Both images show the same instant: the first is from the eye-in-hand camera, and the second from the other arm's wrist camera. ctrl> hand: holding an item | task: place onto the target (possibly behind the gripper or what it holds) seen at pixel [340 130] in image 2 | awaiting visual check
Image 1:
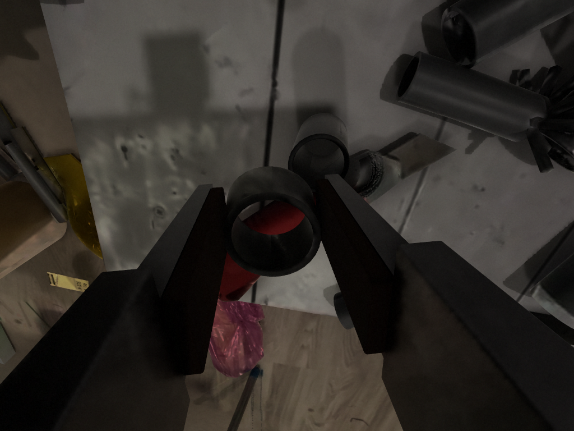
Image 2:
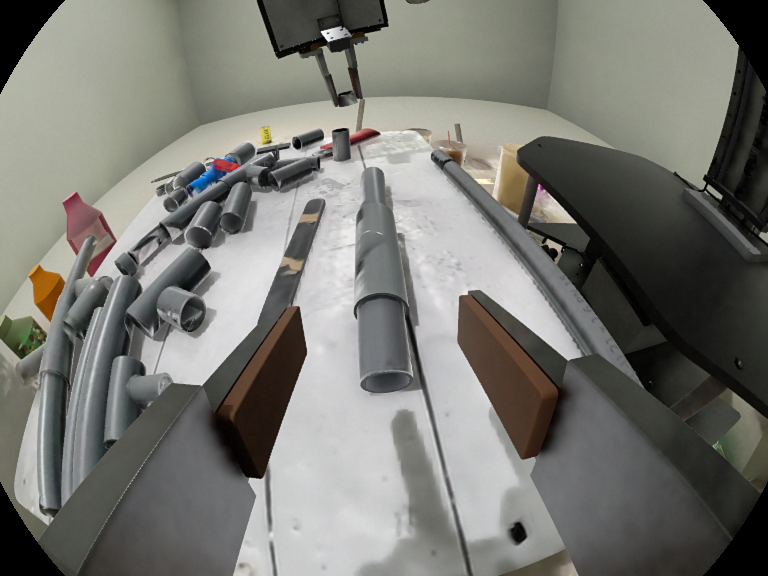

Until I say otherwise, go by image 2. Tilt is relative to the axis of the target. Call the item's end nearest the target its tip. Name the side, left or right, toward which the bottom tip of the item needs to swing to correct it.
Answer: left

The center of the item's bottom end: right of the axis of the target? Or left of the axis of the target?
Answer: Right

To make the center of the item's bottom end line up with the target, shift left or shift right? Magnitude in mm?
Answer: Left, 13.9 mm

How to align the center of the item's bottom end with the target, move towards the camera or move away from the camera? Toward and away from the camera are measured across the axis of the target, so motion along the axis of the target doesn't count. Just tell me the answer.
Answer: Towards

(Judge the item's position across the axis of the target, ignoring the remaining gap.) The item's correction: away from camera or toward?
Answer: Toward the camera.
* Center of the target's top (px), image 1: [318, 164]
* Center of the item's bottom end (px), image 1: [271, 204]
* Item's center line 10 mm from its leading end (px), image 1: [272, 221]
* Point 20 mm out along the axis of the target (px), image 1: [317, 184]
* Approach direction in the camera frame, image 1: [0.10, -0.49, 0.86]
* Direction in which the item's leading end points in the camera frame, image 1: [-0.08, -0.50, 0.86]
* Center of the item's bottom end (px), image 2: [348, 104]
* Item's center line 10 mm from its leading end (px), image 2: [346, 97]
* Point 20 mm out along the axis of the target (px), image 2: [339, 116]
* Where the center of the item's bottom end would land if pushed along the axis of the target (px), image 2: [350, 128]
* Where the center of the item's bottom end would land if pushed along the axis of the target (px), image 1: [284, 163]
